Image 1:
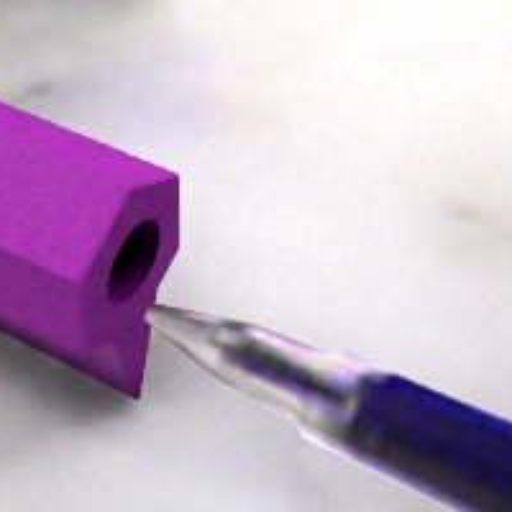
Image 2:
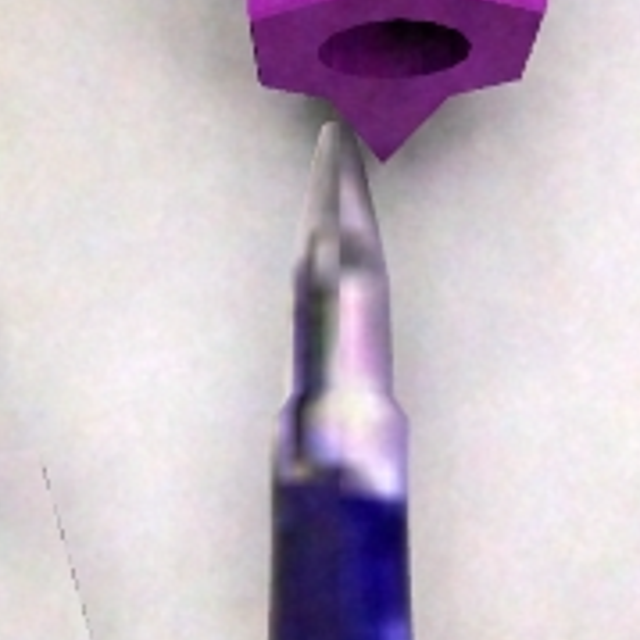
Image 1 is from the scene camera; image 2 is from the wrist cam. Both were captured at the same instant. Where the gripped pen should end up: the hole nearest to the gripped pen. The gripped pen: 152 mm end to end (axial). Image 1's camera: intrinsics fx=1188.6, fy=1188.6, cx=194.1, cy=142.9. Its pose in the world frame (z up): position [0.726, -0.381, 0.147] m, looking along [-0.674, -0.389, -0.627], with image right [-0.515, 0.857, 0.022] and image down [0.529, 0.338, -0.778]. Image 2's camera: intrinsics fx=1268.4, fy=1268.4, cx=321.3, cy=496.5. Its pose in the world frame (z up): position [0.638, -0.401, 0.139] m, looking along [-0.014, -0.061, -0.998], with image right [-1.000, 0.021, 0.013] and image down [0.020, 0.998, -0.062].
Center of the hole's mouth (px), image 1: (134, 263)
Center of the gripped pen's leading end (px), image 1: (150, 312)
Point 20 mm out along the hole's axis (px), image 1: (261, 321)
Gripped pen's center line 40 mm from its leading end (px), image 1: (427, 440)
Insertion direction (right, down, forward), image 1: [-0.86, -0.34, 0.39]
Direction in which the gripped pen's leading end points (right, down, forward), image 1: [-0.85, -0.33, 0.41]
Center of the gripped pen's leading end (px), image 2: (337, 126)
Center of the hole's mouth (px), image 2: (394, 52)
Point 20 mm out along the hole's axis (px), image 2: (399, 278)
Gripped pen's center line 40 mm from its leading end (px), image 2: (343, 579)
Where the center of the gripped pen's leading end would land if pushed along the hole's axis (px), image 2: (336, 62)
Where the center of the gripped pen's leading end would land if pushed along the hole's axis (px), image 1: (114, 296)

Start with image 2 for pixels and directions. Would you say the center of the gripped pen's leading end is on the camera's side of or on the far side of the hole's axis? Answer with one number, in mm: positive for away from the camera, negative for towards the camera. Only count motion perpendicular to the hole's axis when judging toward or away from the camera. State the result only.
1.7

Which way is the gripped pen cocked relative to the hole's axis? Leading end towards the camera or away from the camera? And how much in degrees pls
Away, 1°

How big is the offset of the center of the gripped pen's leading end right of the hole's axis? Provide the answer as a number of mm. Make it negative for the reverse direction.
-5.1

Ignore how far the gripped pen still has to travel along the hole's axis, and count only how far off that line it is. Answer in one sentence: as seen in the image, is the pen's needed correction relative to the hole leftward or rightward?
Its needed correction is rightward.

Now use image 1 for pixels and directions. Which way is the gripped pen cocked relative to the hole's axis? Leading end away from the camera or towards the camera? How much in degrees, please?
Away, 1°

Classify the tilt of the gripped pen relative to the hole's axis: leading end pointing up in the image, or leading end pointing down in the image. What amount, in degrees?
0°
